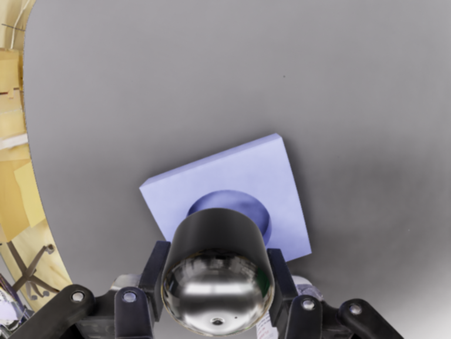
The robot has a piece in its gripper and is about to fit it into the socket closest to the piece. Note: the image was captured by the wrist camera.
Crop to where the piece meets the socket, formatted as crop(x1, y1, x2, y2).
crop(120, 109, 350, 339)
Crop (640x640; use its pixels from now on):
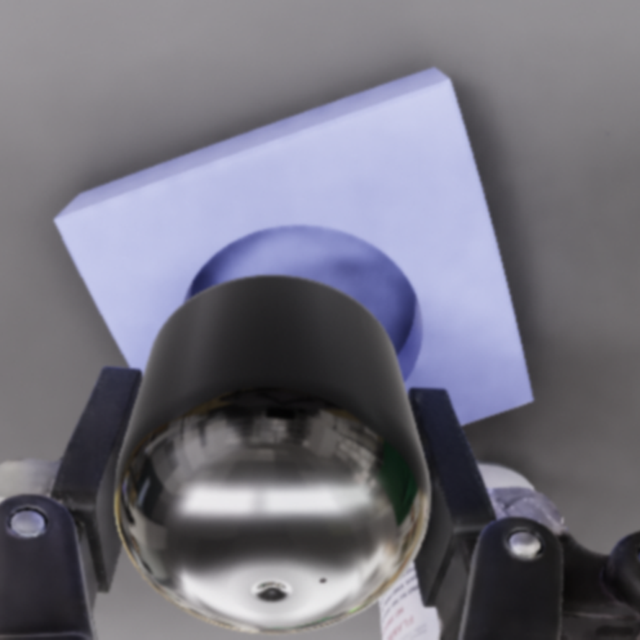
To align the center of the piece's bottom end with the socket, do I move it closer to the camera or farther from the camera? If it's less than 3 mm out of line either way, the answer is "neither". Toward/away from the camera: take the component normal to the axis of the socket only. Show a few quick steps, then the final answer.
Leading end at (272, 385), socket at (301, 338)
Gap along the axis ≈ 12.4 mm
Pushed straight in, it lands at (276, 353)
Its miss has a component of 17.7 px farther from the camera
Scale that way ≈ 3.72 px/mm
Offset = 17.7 / 3.72 = 4.8 mm
So: Closer
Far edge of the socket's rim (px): (292, 430)
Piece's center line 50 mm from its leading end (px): (271, 578)
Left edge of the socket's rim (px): (180, 326)
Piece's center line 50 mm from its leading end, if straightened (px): (251, 577)
